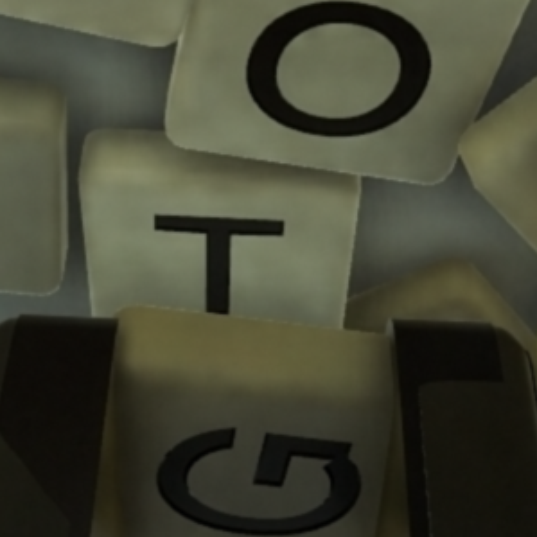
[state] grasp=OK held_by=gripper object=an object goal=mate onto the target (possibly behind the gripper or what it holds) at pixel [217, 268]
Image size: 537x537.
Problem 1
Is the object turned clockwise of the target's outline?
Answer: Yes.
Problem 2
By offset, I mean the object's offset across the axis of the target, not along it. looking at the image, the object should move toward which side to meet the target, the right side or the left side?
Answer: the left side
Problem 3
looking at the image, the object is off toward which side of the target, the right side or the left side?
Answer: the right side
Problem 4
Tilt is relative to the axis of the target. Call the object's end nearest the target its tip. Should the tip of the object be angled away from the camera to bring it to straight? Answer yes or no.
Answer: no
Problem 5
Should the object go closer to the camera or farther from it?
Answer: Farther
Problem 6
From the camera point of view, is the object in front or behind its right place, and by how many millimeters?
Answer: In front, 6 mm
